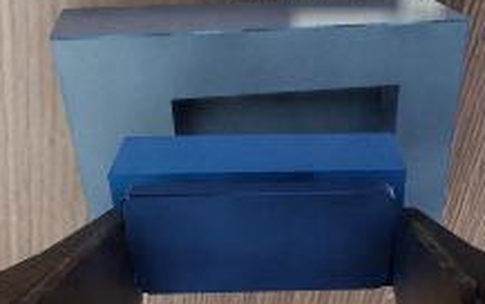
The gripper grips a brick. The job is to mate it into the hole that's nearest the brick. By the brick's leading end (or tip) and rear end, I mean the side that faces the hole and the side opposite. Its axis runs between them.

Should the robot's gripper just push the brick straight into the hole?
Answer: Not yet. Swing the brick's rear end 11° right, pivoting on its leading end. Move the brick 11.7 mm right and 5.1 mm to the far side. Then slide it straight in.
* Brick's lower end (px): (263, 193)
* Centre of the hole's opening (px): (290, 147)
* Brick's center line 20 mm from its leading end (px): (261, 236)
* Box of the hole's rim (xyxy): [170, 84, 399, 208]
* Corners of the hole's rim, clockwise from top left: (170, 99), (399, 84), (390, 187), (184, 208)
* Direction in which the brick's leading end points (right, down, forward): [-0.04, -0.59, 0.80]
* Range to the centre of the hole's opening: 18.6 cm
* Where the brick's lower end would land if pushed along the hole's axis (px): (247, 148)
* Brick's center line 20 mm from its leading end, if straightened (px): (277, 232)
